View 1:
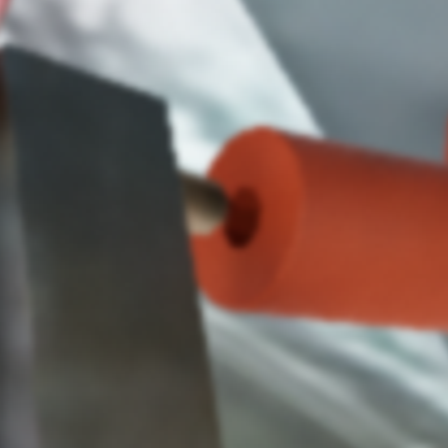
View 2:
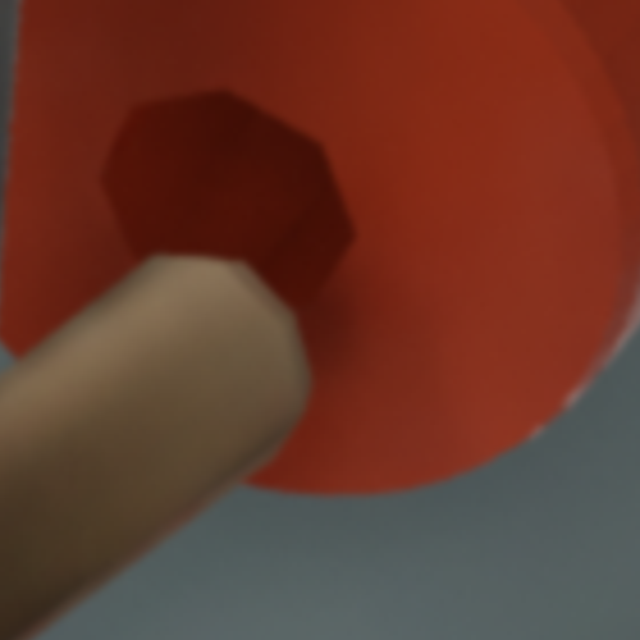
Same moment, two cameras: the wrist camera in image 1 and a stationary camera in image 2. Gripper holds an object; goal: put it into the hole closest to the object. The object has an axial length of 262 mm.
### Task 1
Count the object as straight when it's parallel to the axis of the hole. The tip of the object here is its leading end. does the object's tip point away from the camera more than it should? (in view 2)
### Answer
no
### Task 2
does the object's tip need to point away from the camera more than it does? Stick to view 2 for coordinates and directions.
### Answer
yes
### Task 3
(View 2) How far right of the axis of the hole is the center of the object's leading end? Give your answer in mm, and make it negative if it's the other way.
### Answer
3
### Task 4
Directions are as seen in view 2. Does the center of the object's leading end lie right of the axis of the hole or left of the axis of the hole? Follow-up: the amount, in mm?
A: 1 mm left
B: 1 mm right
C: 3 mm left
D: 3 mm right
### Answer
D
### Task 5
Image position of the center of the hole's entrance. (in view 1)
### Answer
(242, 217)
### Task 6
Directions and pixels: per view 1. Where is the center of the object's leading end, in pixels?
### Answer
(212, 210)
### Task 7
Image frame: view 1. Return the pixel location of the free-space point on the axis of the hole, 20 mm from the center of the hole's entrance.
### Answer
(95, 189)
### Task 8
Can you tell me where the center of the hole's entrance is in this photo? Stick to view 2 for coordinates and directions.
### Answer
(223, 205)
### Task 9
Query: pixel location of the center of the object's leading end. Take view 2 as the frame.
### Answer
(249, 330)
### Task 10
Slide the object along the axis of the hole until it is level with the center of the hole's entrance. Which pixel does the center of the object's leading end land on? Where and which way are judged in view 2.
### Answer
(302, 266)
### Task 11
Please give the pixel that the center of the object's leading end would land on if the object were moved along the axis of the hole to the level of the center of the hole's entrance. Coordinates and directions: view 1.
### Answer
(229, 213)
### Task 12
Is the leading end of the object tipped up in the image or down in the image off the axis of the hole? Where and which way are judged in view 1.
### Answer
down
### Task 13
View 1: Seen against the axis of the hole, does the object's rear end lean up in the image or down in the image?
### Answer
up
